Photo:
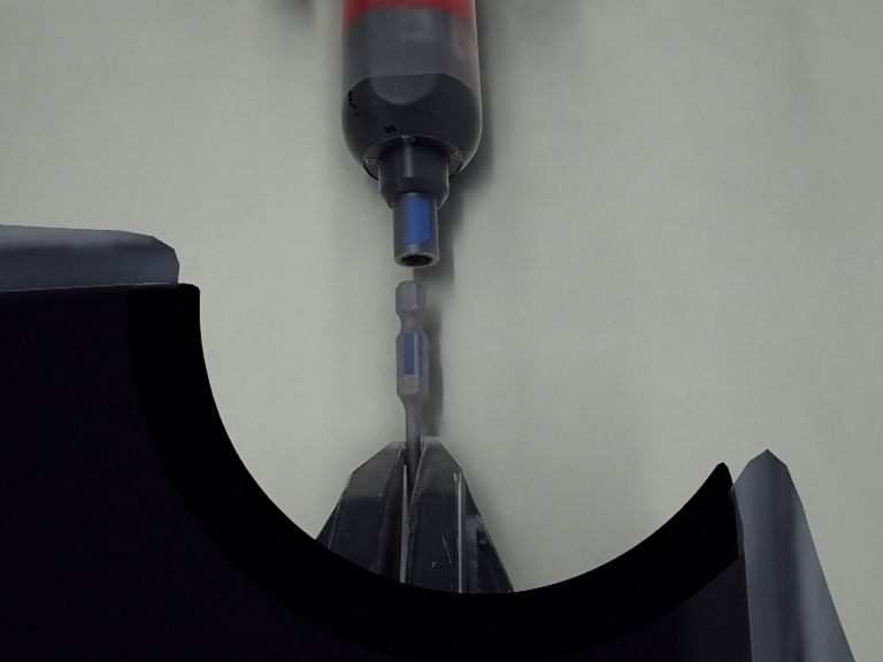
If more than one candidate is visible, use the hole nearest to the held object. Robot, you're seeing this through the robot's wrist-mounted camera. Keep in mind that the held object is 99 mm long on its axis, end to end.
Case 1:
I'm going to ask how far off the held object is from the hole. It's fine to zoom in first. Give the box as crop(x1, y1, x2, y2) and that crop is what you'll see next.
crop(280, 180, 510, 410)
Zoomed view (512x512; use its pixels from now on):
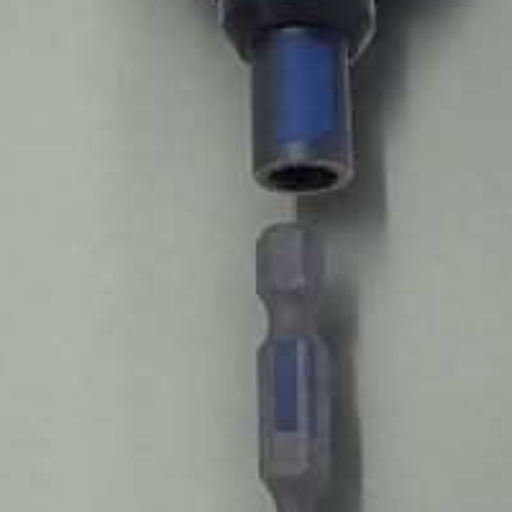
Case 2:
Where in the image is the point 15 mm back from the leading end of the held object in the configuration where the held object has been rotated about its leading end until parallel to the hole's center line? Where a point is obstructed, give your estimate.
[293, 371]
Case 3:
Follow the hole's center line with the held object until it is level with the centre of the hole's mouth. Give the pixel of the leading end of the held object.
[287, 185]
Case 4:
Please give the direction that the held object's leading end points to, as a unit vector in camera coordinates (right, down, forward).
[-0.03, -0.98, 0.21]
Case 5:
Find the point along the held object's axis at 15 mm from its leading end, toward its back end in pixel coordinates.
[292, 372]
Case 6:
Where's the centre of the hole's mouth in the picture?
[303, 178]
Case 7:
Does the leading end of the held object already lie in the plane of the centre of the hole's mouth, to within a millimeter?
No
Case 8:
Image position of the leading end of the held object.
[289, 229]
